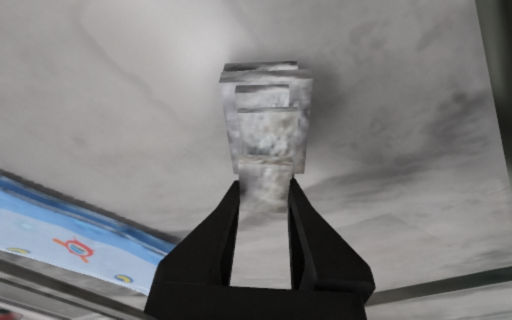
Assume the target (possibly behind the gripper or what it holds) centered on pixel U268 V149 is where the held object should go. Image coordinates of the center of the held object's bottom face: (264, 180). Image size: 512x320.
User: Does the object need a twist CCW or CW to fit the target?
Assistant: It needs a 4° twist CCW.

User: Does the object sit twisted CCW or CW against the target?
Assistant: It sits twisted 4° CW.

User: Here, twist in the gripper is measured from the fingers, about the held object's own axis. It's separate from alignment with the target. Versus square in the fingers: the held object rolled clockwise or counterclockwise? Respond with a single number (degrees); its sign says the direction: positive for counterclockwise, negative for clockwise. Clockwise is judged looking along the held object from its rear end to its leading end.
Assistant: 0

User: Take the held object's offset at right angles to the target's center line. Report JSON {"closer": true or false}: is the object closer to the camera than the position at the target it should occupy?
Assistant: {"closer": false}

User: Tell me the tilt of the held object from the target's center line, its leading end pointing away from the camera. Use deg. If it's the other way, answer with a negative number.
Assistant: 7

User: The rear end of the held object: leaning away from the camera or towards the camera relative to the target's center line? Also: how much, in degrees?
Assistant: Towards, 7 degrees

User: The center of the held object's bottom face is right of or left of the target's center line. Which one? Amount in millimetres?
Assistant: Left, 2 mm

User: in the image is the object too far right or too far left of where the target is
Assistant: too far left
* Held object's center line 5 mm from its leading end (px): (264, 186)
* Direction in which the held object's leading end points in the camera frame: [0.04, -0.61, 0.79]
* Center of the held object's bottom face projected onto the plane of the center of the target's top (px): (264, 169)
